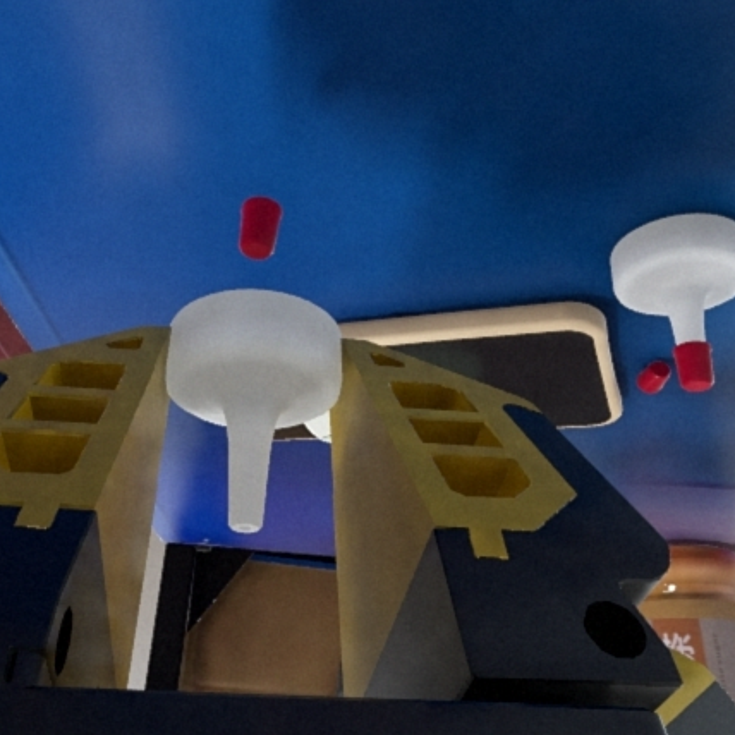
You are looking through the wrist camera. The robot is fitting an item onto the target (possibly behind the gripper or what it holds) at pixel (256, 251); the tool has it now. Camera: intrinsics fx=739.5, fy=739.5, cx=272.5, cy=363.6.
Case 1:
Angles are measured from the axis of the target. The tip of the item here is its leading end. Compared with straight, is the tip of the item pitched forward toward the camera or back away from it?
The tip is pitched back away from the camera.
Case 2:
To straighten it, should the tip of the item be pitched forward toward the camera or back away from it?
The tip should be pitched forward toward the camera.
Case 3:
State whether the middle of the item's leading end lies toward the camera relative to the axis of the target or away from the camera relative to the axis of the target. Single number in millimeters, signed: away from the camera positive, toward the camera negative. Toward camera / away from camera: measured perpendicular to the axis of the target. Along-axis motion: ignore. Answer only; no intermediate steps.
-2.0
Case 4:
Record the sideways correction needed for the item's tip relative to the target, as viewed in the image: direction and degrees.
Right, 4°
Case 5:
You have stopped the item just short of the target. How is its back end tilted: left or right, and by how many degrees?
Right, 4°
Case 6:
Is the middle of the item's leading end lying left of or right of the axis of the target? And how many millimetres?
right, 2.1 mm
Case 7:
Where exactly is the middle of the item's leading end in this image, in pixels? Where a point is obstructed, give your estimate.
(255, 340)
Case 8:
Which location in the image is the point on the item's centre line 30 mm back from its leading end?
(247, 493)
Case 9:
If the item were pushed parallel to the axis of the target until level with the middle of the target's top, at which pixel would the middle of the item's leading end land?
(267, 247)
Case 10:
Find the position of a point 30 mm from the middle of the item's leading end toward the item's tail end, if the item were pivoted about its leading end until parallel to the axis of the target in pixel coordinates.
(235, 496)
